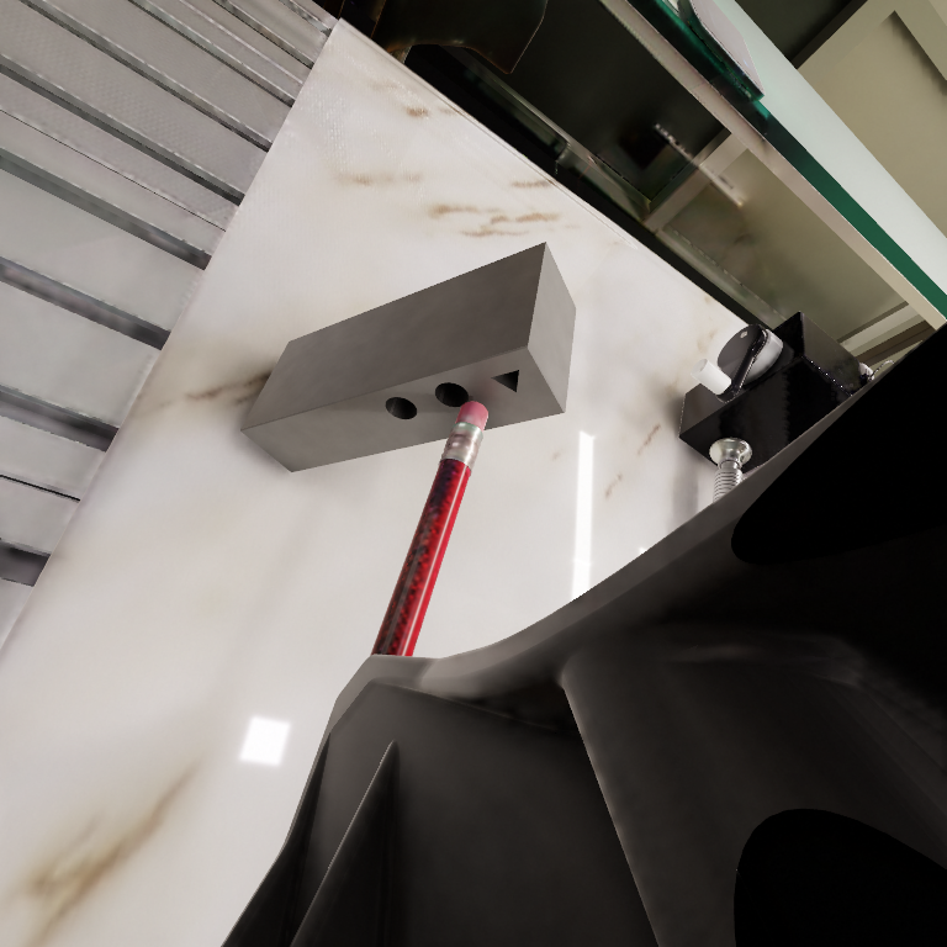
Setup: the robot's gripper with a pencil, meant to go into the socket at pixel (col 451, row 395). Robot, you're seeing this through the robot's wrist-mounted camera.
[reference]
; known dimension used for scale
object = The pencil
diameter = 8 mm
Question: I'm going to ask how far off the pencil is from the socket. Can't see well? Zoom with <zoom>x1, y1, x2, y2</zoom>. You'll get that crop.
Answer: <zoom>370, 360, 520, 510</zoom>
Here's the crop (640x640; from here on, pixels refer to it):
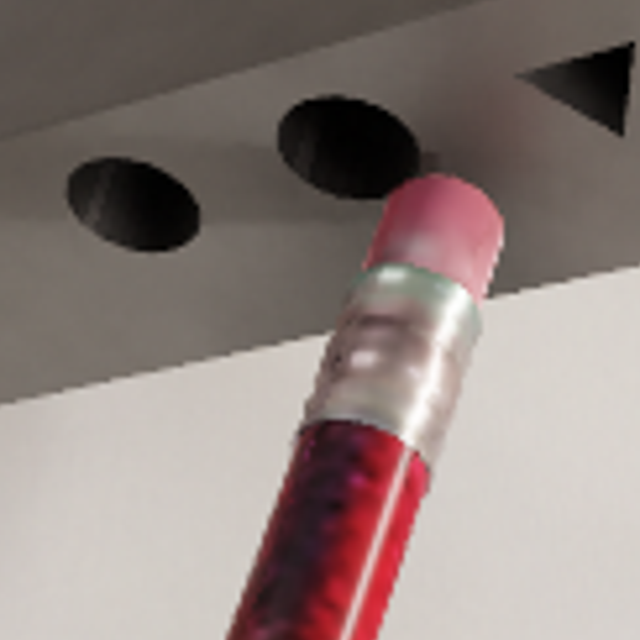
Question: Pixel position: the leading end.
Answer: (448, 209)
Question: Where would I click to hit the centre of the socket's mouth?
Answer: (348, 149)
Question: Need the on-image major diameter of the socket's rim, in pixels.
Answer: 149
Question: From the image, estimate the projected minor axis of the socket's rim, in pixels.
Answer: 99
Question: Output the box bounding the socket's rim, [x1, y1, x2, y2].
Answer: [276, 95, 421, 200]
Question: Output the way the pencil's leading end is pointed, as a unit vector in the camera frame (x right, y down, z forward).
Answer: [0.25, -0.79, 0.57]
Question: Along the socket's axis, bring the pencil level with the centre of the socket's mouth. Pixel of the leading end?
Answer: (455, 181)
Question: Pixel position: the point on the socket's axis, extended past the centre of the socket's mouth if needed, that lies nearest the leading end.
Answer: (341, 177)
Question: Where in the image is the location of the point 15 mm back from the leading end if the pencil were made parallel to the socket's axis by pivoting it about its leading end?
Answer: (401, 409)
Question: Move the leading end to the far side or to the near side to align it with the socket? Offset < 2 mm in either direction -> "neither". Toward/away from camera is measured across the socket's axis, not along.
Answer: neither
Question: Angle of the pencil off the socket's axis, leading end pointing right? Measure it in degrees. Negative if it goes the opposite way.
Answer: 4
